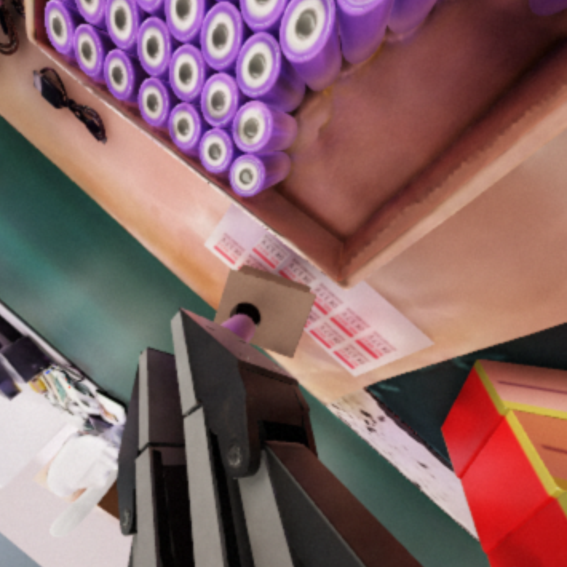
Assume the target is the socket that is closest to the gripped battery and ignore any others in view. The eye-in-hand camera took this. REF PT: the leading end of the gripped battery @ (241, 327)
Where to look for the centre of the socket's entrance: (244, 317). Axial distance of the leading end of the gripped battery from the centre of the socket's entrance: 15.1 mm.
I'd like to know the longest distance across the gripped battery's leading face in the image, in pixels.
28 px
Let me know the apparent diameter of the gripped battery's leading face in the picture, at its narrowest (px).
26 px
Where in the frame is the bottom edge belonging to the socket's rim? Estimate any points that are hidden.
(244, 333)
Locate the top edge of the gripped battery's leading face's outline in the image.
(241, 313)
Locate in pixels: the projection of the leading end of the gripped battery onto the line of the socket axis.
(241, 321)
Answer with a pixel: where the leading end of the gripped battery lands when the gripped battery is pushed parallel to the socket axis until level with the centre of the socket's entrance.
(244, 323)
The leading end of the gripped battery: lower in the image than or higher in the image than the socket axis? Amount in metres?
lower, 0.0041 m
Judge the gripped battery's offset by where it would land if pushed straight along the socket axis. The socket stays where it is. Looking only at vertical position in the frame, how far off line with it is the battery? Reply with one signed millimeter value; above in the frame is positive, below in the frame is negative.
-4.1 mm
